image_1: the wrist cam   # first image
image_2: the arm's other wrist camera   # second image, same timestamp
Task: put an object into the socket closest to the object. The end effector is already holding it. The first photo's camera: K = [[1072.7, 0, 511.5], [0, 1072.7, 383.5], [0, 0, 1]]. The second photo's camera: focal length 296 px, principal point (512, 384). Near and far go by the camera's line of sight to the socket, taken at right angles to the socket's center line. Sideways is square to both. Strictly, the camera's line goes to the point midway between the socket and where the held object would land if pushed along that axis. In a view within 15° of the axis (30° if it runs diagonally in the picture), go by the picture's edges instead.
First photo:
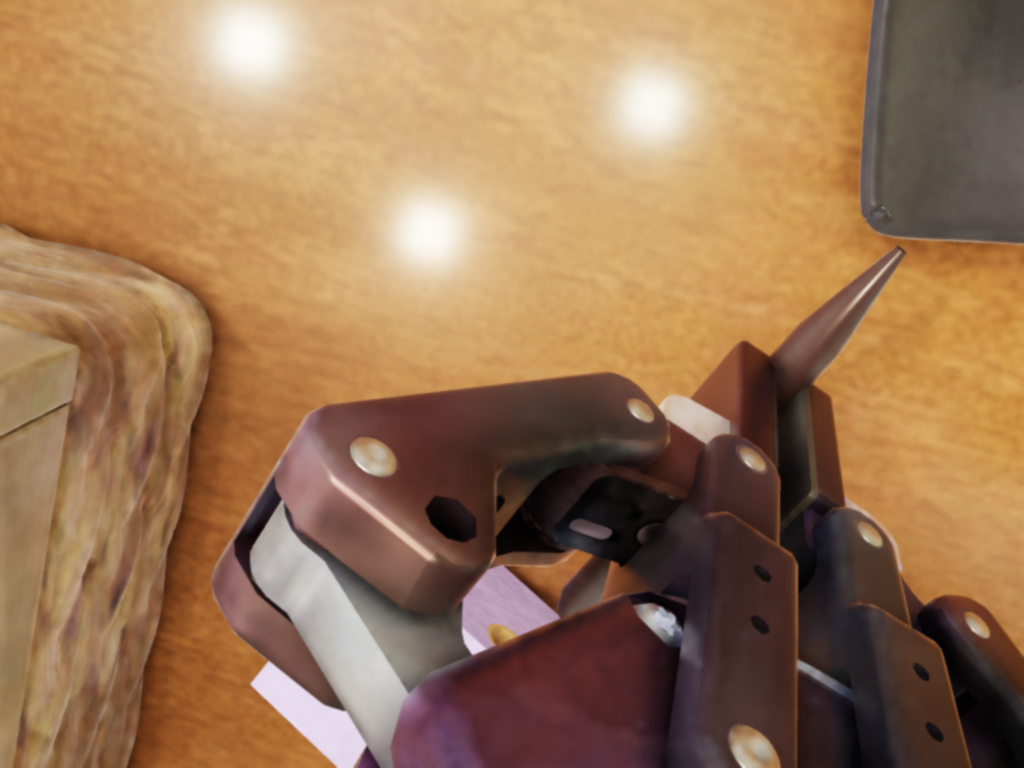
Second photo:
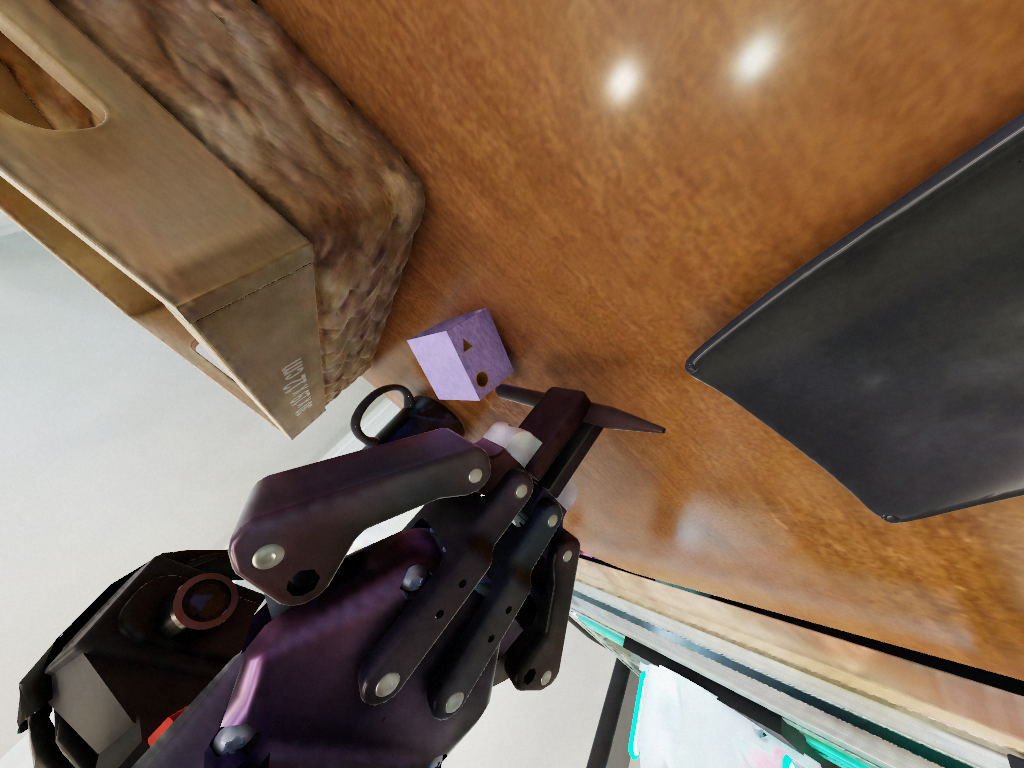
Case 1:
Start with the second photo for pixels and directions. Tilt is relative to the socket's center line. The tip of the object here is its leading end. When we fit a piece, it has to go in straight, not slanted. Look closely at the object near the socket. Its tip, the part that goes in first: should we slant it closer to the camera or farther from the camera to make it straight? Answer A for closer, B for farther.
A
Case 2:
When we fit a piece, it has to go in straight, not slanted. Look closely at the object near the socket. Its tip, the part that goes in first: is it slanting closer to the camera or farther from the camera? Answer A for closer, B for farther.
B
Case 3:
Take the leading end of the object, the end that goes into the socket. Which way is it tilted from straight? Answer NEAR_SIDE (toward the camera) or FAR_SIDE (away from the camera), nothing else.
FAR_SIDE
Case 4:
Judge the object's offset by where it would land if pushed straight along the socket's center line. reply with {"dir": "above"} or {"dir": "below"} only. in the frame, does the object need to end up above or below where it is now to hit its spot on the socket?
{"dir": "above"}
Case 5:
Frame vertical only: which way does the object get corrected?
Toward the top
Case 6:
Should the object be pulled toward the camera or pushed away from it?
pushed
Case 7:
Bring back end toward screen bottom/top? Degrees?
Toward screen top, 7.1°
